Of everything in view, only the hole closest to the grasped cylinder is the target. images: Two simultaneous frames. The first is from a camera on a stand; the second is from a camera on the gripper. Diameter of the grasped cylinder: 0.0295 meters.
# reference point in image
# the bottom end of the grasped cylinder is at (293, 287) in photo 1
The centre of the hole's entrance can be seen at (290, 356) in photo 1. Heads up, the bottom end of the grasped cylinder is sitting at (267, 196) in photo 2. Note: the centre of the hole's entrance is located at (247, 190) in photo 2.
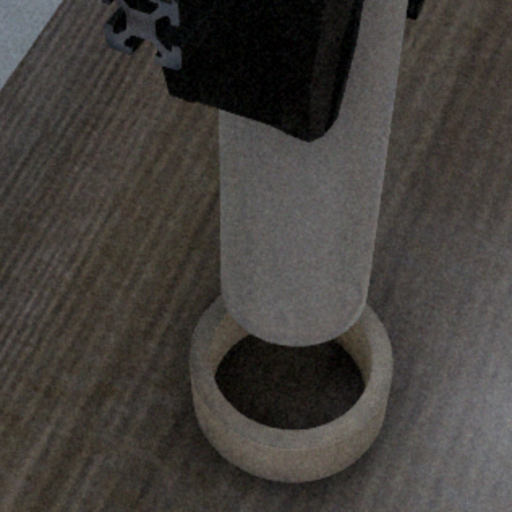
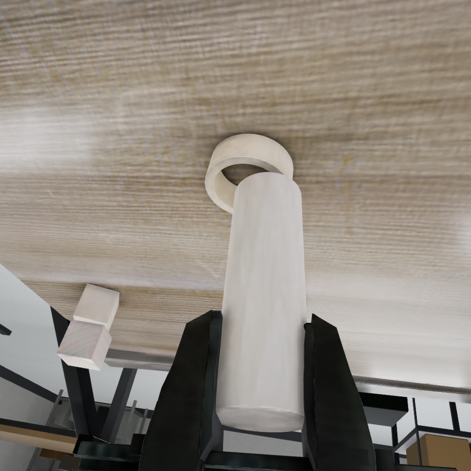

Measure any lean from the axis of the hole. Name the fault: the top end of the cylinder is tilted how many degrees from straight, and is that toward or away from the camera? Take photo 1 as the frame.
5 degrees away from the camera
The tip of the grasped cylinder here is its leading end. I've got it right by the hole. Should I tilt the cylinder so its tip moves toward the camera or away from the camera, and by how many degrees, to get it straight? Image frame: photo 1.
Tip away from the camera, 5°
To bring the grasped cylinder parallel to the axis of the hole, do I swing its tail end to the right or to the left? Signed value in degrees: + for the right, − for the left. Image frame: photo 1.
0
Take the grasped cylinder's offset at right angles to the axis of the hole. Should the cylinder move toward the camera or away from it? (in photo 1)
toward
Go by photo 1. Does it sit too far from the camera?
Yes.
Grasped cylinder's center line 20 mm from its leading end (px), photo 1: (297, 223)
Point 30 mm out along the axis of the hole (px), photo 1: (294, 275)
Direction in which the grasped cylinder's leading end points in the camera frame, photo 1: [0.06, 0.67, 0.74]
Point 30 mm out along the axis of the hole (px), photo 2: (237, 241)
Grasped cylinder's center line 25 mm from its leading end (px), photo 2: (266, 240)
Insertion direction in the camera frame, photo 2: [0.16, -0.79, 0.59]
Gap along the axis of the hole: 7.5 mm
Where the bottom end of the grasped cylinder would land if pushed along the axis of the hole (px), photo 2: (269, 184)
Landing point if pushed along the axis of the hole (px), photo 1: (292, 307)
